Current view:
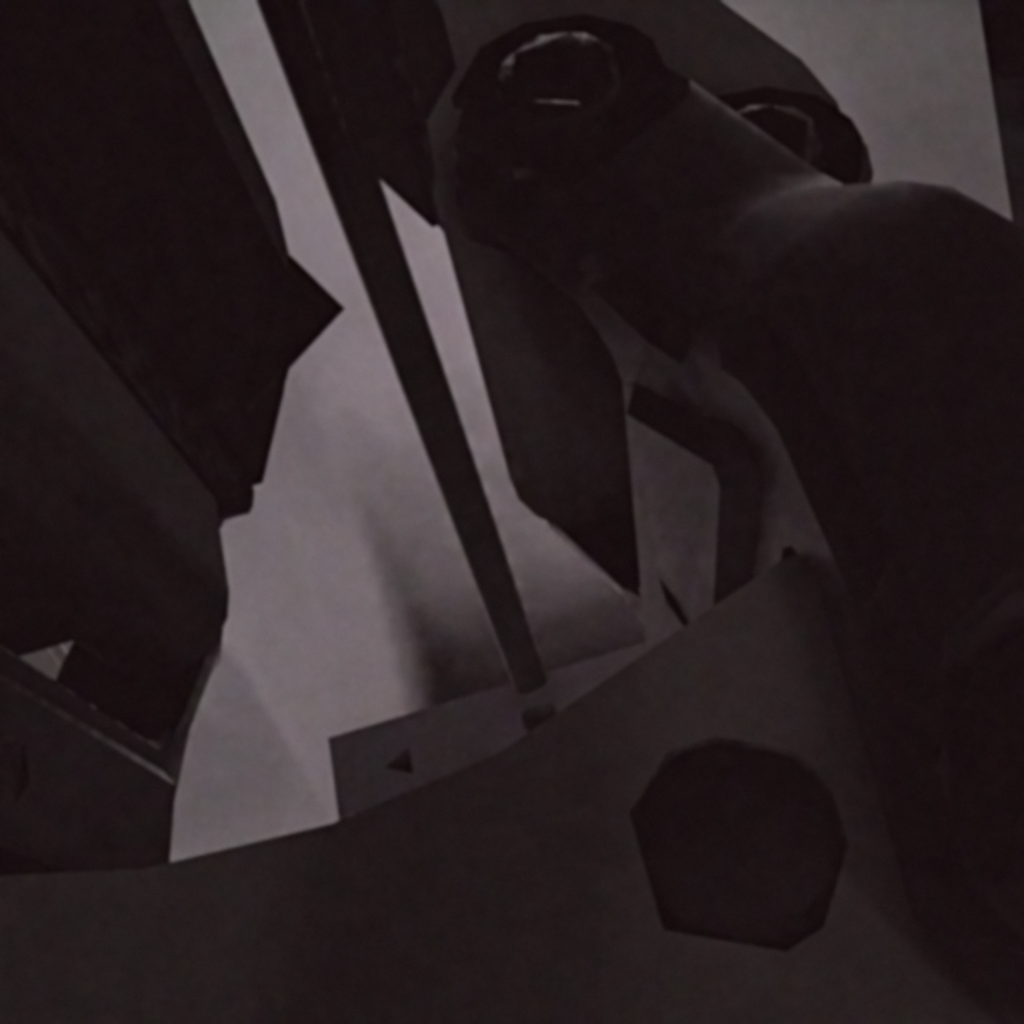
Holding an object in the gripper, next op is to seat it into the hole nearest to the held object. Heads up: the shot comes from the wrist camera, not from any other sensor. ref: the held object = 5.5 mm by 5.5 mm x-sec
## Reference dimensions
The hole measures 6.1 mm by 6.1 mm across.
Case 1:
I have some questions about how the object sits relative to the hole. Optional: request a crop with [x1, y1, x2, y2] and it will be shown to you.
[450, 600, 660, 810]
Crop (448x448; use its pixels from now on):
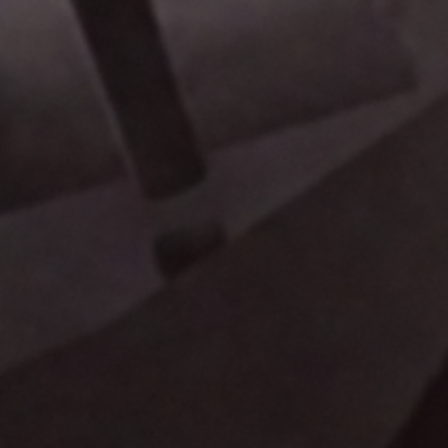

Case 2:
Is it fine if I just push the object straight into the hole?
No. Twist the object 6.5° clockwise, as seen from its tail end. Then guide it straight in.

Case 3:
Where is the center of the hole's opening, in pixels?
x=193, y=257

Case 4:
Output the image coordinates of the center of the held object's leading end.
x=170, y=173

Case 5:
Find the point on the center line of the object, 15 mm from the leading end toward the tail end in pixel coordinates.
x=133, y=69

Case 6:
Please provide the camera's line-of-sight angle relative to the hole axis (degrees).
29.5°

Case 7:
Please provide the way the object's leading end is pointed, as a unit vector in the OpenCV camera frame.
[0.19, 0.61, 0.77]

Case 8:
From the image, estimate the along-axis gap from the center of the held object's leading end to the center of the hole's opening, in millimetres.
13.3 mm

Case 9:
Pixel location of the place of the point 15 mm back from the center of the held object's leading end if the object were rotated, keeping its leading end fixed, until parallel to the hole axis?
x=133, y=67

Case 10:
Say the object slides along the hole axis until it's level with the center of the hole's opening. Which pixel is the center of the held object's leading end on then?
x=199, y=256
